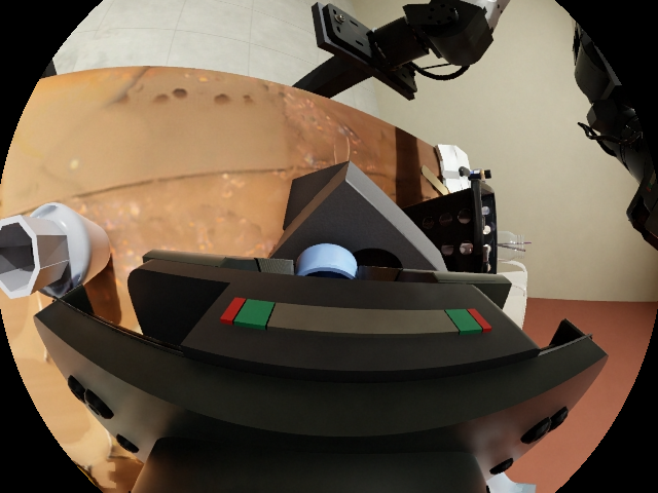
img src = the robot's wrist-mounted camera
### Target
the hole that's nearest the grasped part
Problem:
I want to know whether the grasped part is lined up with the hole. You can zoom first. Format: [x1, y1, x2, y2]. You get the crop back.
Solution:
[230, 110, 450, 330]
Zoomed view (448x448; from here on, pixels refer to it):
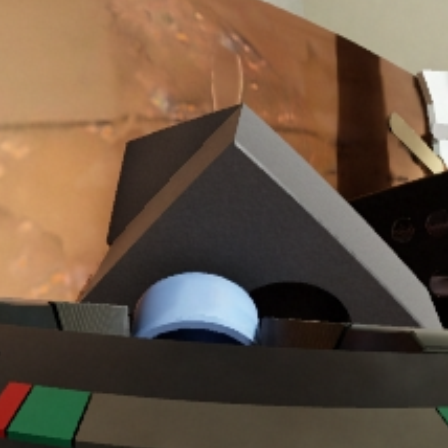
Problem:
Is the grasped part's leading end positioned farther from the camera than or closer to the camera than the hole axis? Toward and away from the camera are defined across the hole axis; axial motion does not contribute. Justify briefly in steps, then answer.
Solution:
Leading end at (195, 318), hole at (287, 335)
Gap along the axis ≈ 2.4 mm
Pushed straight in, it lands at (197, 313)
Its miss has a component of 13.3 px closer to the camera
Scale that way ≈ 2.87 px/mm
Offset = 13.3 / 2.87 = 4.6 mm
=> Closer
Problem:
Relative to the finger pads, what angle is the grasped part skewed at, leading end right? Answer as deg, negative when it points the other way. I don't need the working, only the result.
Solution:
-1
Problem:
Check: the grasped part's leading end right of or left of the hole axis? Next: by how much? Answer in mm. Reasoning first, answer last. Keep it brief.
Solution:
Leading end at (195, 318), hole at (287, 335)
Gap along the axis ≈ 2.4 mm
Pushed straight in, it lands at (197, 313)
Its miss has a component of 92.6 px left
Scale that way ≈ 3.76 px/mm
Offset = 92.6 / 3.76 = 24.6 mm
=> 24.6 mm left
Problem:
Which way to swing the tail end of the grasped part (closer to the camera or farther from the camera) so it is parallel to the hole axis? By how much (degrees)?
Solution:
1 degree closer
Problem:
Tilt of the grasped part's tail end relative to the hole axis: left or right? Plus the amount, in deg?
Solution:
7 degrees right
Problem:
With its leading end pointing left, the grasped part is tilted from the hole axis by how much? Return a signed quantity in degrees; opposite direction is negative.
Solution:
+7
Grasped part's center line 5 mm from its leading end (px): (195, 331)
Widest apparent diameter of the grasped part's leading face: 119 px
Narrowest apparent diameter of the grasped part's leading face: 91 px
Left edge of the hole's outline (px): (222, 329)
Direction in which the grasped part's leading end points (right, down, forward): [0.02, -0.59, 0.81]
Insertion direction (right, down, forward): [0.14, -0.57, 0.81]
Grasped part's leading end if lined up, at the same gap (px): (287, 341)
